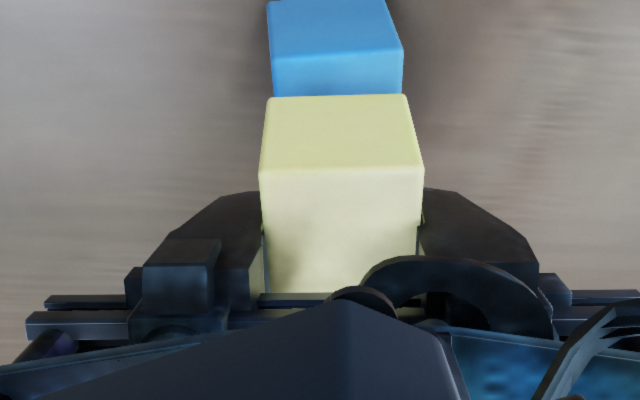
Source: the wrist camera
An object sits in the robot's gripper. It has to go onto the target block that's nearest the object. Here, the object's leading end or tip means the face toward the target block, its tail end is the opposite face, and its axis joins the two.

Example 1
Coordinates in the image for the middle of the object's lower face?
(338, 211)
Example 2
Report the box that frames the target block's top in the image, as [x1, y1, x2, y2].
[269, 48, 406, 252]
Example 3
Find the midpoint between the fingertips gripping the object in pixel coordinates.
(340, 242)
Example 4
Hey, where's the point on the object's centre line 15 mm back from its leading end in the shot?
(340, 252)
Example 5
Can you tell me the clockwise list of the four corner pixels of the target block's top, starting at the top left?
(269, 58), (406, 48), (394, 242), (288, 252)
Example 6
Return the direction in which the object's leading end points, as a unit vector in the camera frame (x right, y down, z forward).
[-0.01, -0.59, 0.81]
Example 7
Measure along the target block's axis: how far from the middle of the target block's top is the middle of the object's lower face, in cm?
1.40 cm
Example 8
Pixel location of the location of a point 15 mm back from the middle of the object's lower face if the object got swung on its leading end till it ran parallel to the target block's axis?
(346, 258)
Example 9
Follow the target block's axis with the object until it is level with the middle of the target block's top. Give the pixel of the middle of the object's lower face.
(331, 173)
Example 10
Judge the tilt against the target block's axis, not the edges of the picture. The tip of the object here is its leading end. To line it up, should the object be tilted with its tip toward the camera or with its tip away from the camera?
Tilt it 7.3° with its tip toward the camera.
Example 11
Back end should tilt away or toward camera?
away
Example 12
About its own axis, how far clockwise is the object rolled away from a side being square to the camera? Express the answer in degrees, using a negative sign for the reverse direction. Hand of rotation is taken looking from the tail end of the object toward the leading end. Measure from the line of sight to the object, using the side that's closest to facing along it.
1.7
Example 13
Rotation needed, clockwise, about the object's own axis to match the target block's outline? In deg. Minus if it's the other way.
-0.6
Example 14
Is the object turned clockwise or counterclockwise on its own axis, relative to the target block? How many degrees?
Clockwise, 0.6 deg
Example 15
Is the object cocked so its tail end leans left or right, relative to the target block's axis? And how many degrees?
Left, 4.0 deg
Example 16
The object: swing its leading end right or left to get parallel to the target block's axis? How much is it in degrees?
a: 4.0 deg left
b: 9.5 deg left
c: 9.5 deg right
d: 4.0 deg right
a
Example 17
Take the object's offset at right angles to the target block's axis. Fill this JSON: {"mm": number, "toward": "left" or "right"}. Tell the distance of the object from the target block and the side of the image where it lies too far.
{"mm": 2.5, "toward": "left"}
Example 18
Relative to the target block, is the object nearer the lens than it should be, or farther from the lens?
Farther
